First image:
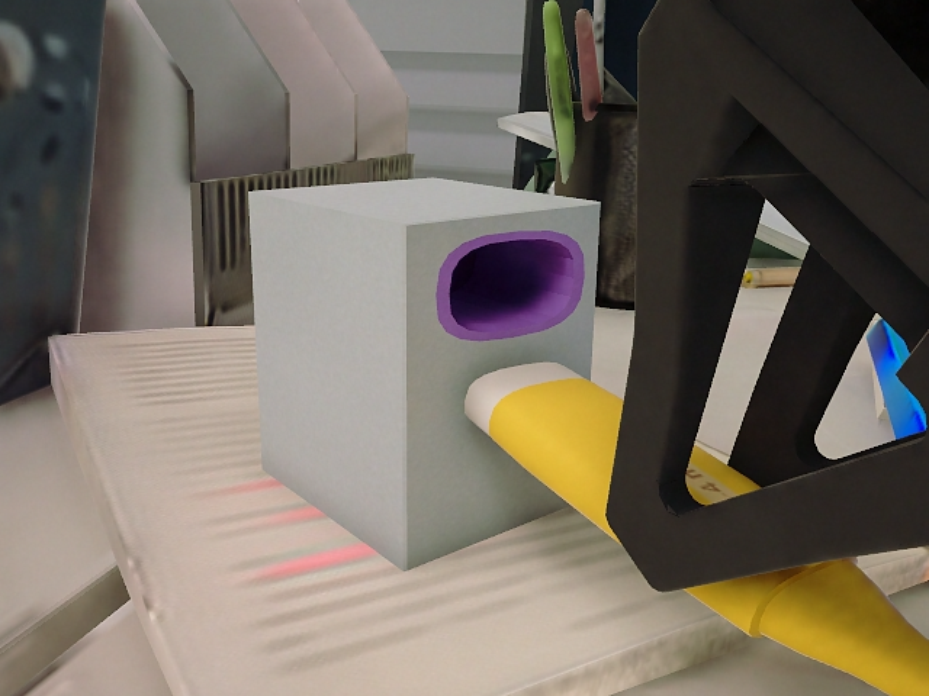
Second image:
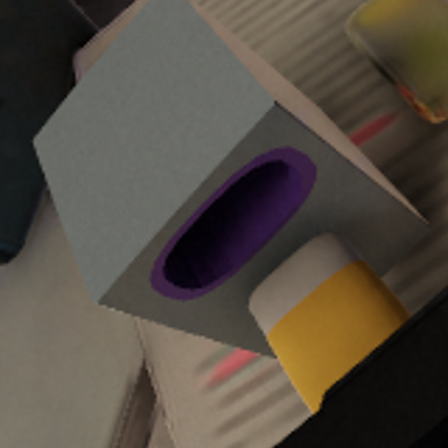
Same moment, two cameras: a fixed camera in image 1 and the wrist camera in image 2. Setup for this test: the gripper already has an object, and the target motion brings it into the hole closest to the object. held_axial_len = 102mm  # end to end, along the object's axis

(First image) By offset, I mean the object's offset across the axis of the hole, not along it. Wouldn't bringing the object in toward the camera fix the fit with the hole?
Yes
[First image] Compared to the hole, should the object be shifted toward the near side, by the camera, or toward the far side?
Toward the near side, 6 mm.
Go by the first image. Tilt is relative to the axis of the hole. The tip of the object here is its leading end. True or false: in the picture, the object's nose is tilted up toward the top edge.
True
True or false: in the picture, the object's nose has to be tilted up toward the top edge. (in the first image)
False
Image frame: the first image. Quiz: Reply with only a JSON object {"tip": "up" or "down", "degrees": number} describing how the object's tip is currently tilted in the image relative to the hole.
{"tip": "up", "degrees": 11}
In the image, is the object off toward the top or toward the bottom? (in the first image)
Bottom
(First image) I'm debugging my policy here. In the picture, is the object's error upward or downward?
Downward
